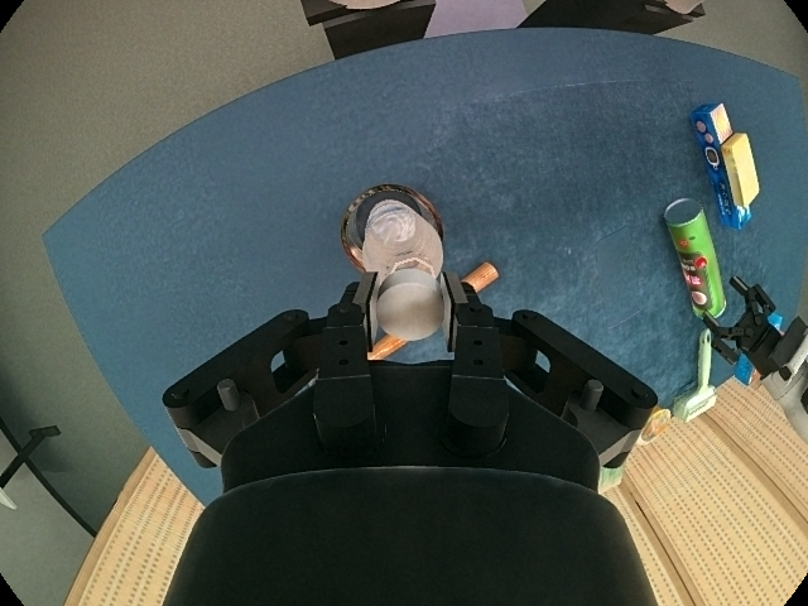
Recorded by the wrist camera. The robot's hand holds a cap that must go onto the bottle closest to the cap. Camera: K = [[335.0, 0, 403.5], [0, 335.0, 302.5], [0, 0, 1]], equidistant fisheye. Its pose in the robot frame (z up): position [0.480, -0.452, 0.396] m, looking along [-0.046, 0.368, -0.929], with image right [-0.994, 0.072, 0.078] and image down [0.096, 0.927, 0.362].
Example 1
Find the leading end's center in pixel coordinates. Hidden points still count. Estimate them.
[410, 297]

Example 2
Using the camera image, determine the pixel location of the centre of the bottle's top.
[412, 281]

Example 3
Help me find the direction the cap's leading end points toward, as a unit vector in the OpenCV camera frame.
[0.01, -0.53, 0.85]

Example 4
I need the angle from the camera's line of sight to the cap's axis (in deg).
31

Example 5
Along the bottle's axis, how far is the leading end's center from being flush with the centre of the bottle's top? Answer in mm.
9.8 mm

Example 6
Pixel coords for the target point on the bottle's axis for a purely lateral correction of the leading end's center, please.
[414, 288]

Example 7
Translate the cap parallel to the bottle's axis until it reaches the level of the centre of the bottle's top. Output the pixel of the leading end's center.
[408, 290]

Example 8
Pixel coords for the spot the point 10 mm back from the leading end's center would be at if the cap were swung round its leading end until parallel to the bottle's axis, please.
[412, 305]

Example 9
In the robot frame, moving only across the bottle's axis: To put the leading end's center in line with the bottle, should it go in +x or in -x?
-x

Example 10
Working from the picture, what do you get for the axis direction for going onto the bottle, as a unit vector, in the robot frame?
[0.00, 0.00, -1.00]

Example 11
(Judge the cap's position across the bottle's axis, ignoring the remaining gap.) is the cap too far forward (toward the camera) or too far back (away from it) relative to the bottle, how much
too far back, 3.9 mm

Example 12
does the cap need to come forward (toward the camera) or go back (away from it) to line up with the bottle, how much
forward, 3.9 mm

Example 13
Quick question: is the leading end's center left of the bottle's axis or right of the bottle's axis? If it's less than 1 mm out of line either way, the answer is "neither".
Left

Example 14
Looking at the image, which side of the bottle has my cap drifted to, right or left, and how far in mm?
Left, 3.2 mm

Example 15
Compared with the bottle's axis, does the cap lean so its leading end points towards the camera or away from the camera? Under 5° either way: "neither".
Towards

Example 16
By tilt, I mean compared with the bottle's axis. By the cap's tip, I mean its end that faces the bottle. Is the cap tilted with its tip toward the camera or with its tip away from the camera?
It's tilted 9° with its tip toward the camera.

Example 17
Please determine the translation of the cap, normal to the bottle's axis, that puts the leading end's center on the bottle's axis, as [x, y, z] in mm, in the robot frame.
[-2.3, -4.5, 0.0]
